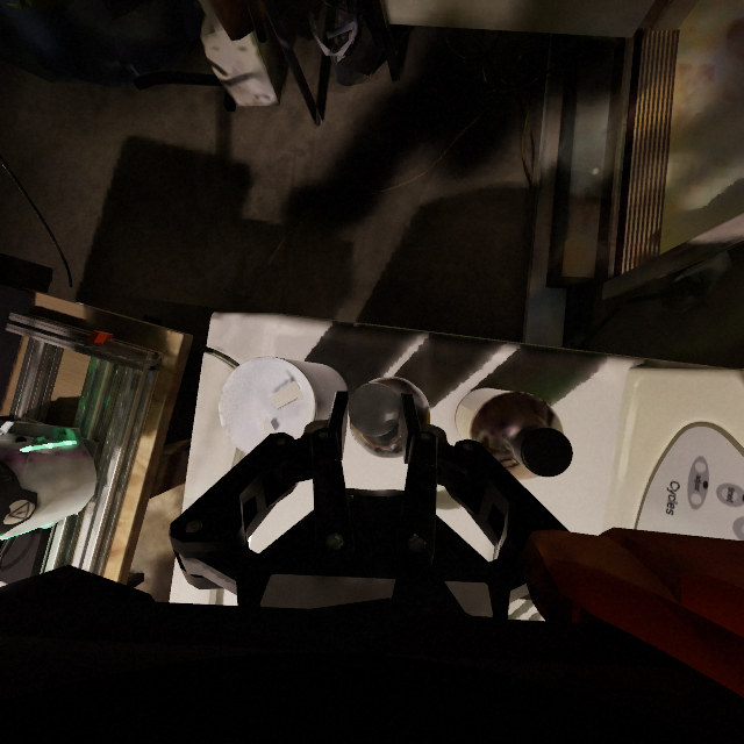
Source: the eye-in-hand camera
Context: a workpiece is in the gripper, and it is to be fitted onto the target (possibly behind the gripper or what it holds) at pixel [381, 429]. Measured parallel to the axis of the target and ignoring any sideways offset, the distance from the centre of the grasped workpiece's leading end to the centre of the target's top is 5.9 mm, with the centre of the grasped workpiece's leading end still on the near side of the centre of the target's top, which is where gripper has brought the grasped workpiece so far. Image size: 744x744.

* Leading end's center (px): (373, 407)
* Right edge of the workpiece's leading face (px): (398, 407)
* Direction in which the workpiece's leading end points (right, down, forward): [-0.03, 0.02, 1.00]
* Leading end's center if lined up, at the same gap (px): (380, 430)
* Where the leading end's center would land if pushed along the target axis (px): (375, 406)
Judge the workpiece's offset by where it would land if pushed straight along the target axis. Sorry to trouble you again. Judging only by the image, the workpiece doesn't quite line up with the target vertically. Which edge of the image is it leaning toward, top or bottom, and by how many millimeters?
Top, 14.3 mm
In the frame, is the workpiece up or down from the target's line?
It's up from the line in the frame.
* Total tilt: 9°
